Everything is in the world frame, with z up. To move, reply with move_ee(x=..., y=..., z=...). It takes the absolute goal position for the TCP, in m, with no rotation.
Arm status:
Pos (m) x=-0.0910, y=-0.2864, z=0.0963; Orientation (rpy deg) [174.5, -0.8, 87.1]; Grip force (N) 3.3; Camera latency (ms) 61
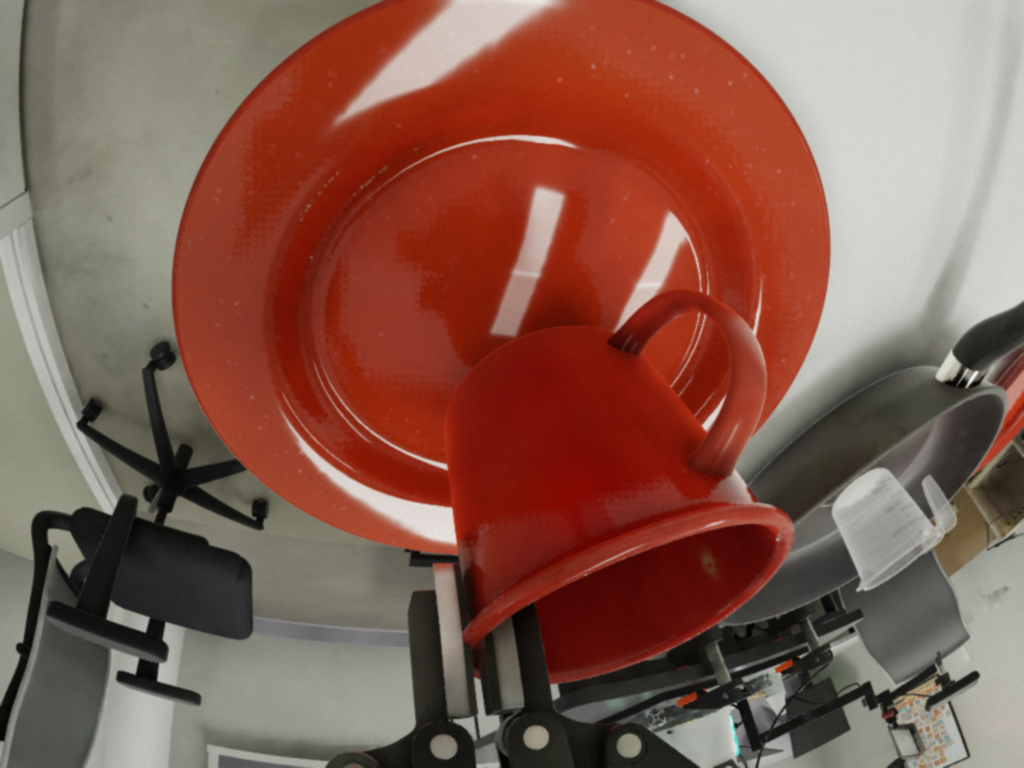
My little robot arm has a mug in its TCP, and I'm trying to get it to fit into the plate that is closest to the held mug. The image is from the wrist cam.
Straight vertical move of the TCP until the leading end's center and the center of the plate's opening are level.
move_ee(x=-0.0910, y=-0.2864, z=0.0869)
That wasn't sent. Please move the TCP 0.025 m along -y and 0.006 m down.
move_ee(x=-0.0910, y=-0.3114, z=0.0903)
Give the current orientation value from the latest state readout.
[174.5, -0.8, 87.1]
